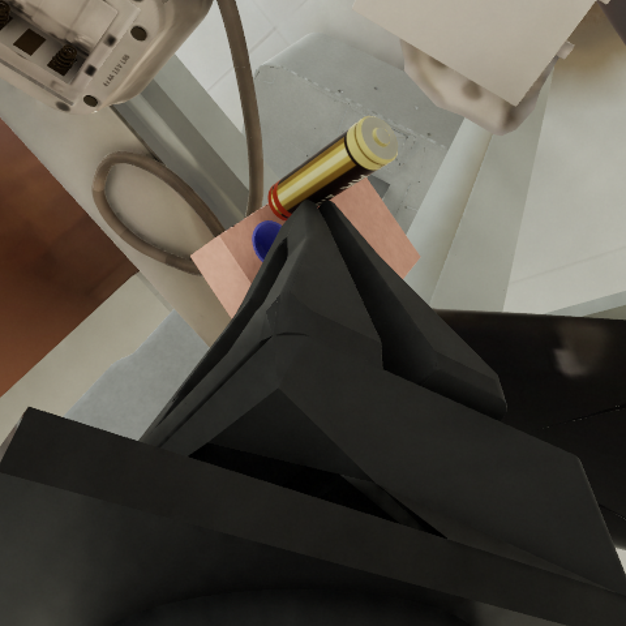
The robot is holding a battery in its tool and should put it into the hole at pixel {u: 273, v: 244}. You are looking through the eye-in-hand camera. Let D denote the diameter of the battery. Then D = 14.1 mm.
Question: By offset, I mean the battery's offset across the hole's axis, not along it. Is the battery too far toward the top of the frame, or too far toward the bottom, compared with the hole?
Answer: Too far toward the top
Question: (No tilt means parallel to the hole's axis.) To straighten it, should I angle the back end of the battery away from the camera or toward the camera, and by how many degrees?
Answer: Away from the camera, 5 degrees
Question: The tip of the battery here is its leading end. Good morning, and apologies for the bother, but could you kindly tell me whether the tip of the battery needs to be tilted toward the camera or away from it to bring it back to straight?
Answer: Toward
